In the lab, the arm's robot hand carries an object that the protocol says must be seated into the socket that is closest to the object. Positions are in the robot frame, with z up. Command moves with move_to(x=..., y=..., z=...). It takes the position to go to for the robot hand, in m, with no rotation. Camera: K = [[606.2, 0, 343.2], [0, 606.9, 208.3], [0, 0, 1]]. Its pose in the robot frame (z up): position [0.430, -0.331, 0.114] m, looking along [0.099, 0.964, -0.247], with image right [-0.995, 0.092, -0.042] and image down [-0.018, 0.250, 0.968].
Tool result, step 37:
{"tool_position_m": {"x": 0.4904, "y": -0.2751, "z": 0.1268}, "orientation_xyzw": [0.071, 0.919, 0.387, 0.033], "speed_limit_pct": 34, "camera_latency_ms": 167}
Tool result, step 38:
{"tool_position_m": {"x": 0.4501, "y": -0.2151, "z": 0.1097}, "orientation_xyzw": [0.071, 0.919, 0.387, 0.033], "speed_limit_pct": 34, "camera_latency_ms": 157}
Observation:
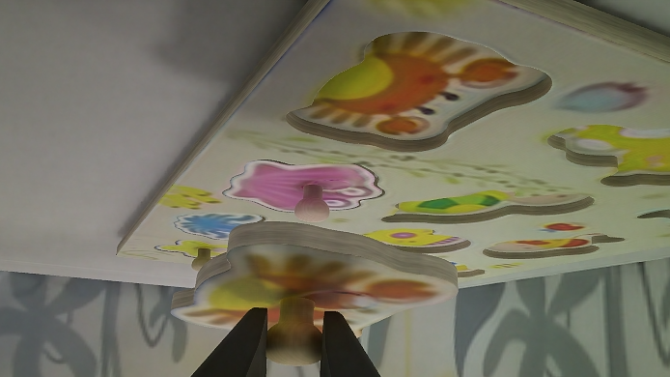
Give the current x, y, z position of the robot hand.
{"x": 0.4501, "y": -0.2151, "z": 0.1097}
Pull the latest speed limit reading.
34%
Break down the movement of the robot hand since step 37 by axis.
{"x": -0.0403, "y": 0.0600, "z": -0.0171}
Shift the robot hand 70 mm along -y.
move_to(x=0.4501, y=-0.2851, z=0.1097)
